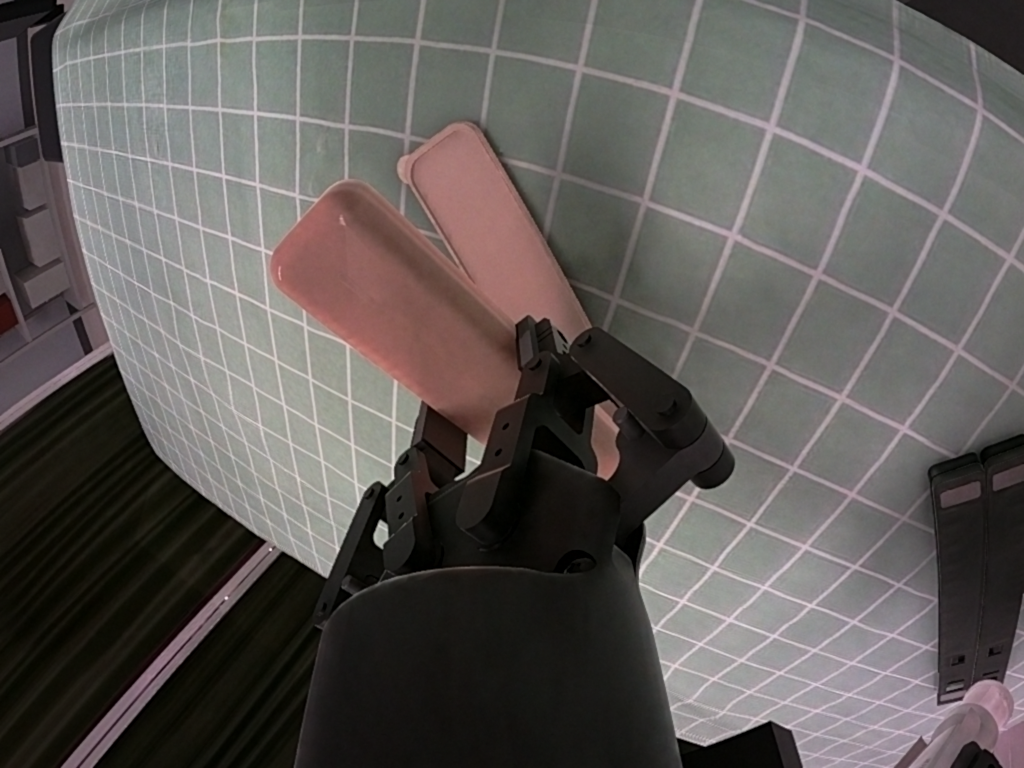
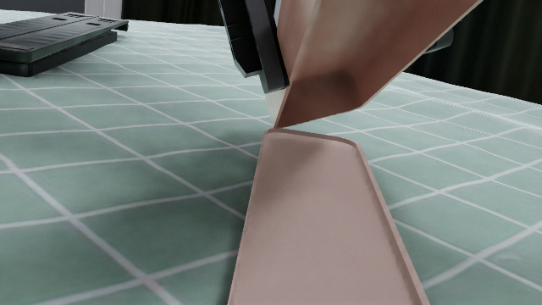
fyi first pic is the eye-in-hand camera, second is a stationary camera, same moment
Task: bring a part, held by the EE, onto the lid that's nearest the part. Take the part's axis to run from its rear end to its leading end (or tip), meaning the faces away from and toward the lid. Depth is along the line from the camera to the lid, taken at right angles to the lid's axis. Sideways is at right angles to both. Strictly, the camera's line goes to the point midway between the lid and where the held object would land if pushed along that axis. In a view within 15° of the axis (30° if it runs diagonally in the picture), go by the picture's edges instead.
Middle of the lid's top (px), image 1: (530, 315)
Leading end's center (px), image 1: (488, 367)
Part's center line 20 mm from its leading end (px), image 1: (492, 398)
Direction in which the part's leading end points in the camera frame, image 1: [-0.12, -0.63, 0.77]
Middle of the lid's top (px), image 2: (324, 206)
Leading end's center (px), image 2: (356, 71)
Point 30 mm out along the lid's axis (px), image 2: (341, 118)
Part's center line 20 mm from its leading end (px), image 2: (339, 10)
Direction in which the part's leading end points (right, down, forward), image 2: [0.25, 0.96, -0.09]
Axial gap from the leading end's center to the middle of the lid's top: 44.8 mm
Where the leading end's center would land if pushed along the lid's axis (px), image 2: (330, 204)
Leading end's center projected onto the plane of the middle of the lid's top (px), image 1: (530, 321)
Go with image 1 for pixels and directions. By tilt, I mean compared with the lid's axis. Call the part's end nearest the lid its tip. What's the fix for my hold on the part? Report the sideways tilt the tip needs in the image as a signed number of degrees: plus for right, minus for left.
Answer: 28°
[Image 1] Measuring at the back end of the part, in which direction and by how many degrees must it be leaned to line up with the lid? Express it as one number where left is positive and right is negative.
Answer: +28°
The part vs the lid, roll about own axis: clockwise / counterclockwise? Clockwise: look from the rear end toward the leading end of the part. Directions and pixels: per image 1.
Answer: Counterclockwise
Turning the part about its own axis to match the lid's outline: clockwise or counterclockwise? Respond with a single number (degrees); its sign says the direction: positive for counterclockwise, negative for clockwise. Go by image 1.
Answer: -6
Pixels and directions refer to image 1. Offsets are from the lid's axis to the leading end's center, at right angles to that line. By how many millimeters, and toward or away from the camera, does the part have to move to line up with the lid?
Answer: 2.9 mm toward the camera.
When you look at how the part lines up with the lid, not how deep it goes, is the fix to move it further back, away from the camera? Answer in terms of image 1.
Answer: No
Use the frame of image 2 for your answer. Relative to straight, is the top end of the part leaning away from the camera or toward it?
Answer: It leans 19 degrees away from the camera.
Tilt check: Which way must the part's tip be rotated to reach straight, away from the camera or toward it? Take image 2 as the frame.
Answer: The tip must be rotated 19° away from the camera.
